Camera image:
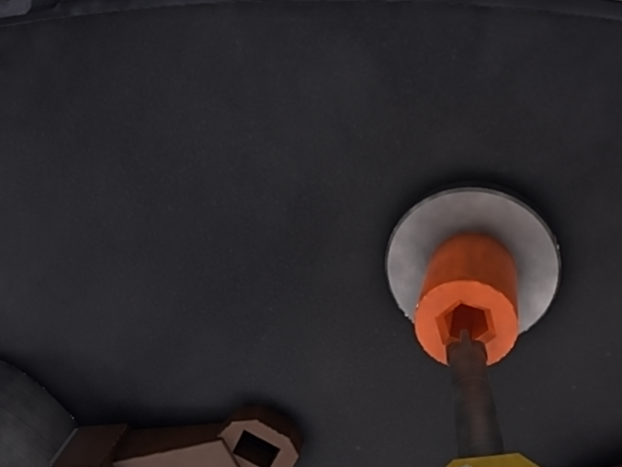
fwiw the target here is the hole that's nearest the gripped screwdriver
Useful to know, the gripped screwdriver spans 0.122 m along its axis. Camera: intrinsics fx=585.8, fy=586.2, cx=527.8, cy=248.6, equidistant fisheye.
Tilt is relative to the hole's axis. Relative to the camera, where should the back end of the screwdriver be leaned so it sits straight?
Away from the camera

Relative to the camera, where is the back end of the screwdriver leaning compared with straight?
Toward the camera

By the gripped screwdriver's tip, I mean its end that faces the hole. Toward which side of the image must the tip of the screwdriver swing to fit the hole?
Right

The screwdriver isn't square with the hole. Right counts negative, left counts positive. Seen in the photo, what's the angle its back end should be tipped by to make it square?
6°

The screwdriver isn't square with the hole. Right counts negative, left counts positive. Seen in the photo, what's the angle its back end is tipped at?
-6°

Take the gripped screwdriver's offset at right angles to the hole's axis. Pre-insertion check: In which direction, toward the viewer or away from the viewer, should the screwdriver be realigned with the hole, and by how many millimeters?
Toward the viewer, 2.1 mm

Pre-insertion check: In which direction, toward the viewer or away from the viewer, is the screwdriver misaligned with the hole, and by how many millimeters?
Away from the viewer, 2.1 mm

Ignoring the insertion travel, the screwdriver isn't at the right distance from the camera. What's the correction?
Bring it closer to the camera.
